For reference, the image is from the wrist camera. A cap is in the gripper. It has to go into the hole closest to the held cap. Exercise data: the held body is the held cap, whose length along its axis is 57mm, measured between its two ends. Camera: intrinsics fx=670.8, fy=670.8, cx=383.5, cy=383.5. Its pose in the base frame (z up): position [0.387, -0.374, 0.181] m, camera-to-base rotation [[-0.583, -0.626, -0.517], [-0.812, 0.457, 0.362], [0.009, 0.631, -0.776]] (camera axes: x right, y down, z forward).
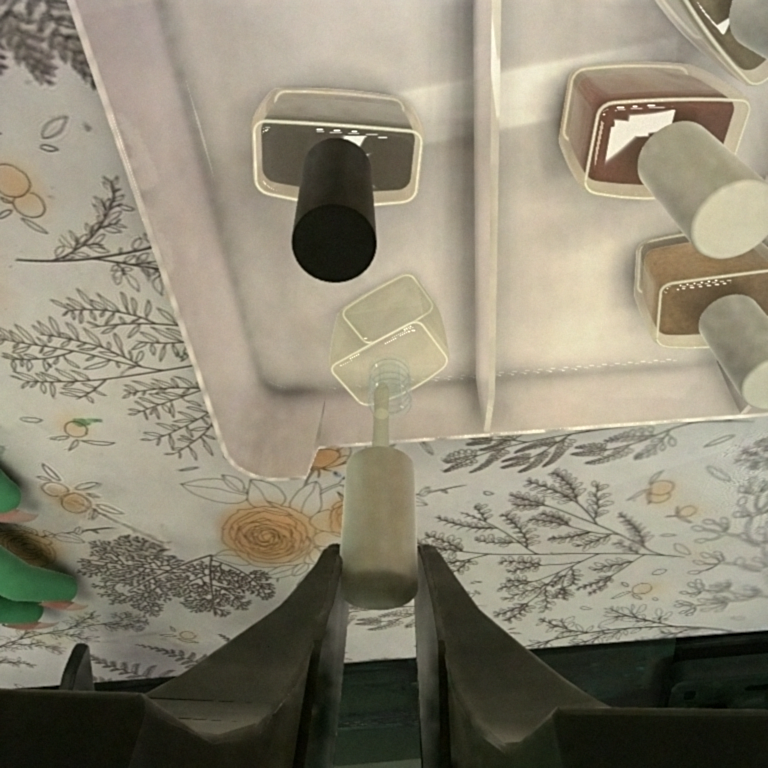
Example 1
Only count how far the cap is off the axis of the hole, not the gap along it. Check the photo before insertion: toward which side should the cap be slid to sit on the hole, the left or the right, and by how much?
The right, 2 mm
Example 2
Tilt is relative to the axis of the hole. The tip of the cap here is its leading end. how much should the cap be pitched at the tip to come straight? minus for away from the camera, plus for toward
-4.3°
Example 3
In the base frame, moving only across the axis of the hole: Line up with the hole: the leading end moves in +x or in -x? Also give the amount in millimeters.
7 mm -x
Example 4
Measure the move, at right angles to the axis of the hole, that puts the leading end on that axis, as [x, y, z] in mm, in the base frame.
[-7.2, 2.4, 0.0]
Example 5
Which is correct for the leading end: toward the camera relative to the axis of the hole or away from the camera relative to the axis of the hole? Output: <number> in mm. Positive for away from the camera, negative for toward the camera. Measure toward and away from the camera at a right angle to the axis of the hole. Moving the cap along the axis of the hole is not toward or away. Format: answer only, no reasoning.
-7
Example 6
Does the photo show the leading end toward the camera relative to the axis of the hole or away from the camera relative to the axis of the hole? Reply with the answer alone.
toward
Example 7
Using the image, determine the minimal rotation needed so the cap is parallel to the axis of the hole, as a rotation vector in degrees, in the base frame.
[3, 3, 0]
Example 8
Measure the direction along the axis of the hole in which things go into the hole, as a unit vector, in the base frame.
[0.00, 0.00, -1.00]
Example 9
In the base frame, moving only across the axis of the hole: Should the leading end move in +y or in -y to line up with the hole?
+y
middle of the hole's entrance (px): (390, 405)
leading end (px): (381, 385)
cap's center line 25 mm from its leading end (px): (380, 461)
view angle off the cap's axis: 43.6°
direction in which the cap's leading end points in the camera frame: [0.01, -0.69, 0.73]
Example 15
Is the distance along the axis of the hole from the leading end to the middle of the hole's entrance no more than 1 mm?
yes
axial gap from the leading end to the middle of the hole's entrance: 0 mm
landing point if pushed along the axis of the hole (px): (381, 384)
